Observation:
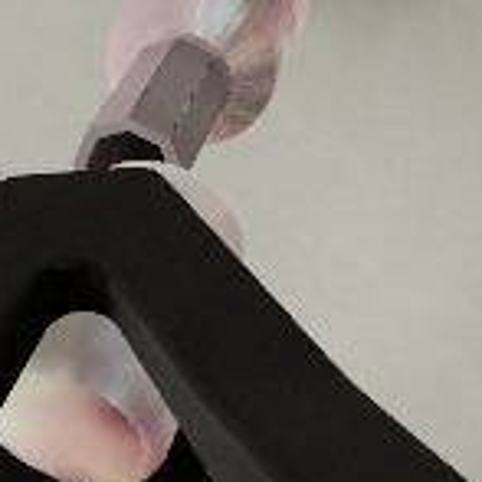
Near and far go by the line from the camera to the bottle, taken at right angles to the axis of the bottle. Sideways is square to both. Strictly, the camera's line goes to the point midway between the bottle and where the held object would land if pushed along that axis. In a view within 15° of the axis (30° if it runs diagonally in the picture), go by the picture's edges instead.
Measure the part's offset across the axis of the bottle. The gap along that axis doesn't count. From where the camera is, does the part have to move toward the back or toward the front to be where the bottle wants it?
back
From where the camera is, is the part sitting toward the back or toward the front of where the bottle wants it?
front
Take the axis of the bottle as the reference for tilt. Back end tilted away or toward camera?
away
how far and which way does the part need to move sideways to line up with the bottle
5.8 mm left
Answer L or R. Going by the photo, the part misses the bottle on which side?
R
